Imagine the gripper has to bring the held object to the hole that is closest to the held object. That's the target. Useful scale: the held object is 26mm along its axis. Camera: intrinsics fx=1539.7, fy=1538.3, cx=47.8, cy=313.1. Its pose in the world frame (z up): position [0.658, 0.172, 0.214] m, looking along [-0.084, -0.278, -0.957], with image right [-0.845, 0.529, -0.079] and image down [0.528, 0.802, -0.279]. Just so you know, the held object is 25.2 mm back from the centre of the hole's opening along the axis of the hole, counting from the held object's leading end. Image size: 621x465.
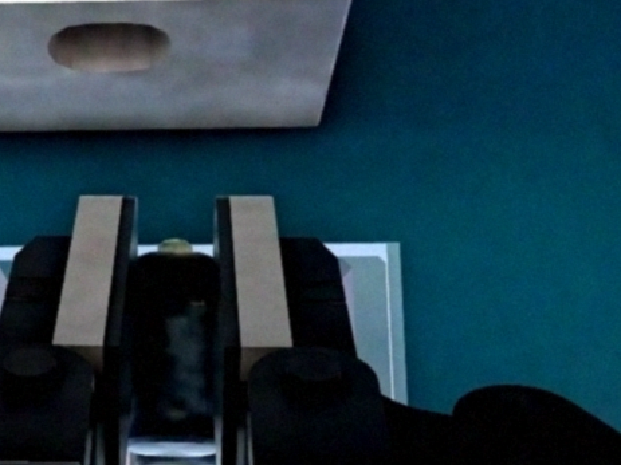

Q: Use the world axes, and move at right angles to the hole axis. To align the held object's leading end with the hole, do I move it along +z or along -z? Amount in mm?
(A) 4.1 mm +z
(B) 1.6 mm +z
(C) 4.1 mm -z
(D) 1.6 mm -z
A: A

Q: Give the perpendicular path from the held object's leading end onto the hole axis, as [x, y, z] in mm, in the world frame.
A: [6.8, -4.3, 4.1]

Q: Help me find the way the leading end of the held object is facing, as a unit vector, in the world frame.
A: [-0.56, -0.83, 0.00]

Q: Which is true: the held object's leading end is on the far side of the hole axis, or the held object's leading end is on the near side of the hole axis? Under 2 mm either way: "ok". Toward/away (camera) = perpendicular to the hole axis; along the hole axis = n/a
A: far side

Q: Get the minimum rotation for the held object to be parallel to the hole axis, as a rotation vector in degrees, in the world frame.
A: [0, 0, 1]

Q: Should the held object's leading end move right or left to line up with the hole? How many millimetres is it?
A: left, 8.1 mm

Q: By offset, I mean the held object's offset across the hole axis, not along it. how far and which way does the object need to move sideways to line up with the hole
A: 8.1 mm left

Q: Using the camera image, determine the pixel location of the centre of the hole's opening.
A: (109, 48)

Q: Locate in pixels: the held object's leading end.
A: (175, 243)

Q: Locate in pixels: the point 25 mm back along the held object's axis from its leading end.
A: (173, 437)

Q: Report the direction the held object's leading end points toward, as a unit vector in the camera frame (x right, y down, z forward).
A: [0.03, -0.96, 0.28]

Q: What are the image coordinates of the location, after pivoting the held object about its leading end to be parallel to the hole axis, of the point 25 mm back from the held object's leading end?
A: (177, 437)

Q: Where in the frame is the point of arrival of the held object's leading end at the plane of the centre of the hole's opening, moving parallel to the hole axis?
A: (172, 60)

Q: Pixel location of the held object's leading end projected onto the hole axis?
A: (110, 233)
